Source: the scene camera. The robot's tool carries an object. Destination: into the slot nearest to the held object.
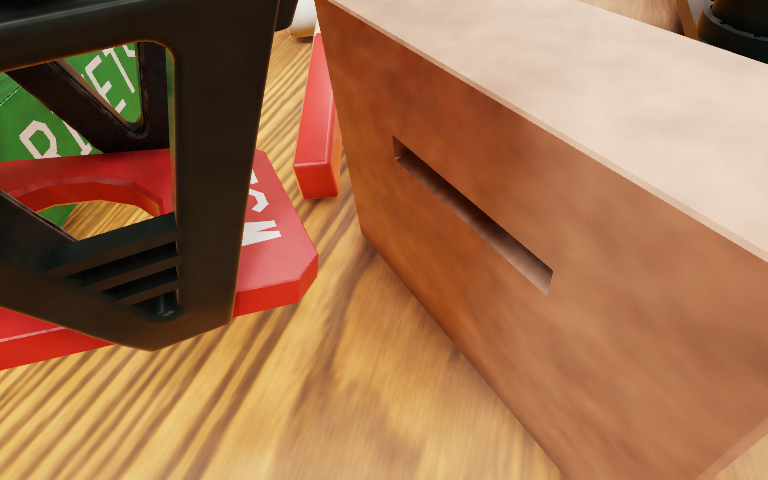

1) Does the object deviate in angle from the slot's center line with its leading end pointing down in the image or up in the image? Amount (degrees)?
Down, 15.6°

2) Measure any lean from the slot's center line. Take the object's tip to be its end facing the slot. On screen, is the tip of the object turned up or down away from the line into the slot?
down

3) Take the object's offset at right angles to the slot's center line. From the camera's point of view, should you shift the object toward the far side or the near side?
The near side

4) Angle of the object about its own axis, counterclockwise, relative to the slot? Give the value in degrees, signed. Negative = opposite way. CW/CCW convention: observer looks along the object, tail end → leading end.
0.0

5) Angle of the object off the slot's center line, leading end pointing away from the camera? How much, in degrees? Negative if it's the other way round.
7.4

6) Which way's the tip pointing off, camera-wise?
Away from the camera.
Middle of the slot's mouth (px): (458, 204)
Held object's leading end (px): (288, 207)
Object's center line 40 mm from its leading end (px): (100, 233)
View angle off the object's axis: 76.3°
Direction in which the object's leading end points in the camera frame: [0.89, -0.17, 0.41]
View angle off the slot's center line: 63.2°

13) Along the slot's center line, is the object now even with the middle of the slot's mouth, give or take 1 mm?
No
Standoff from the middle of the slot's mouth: 32.5 mm
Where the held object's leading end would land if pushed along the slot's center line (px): (400, 156)
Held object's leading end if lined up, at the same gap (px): (332, 268)
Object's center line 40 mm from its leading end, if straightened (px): (122, 283)
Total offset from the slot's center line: 25.1 mm
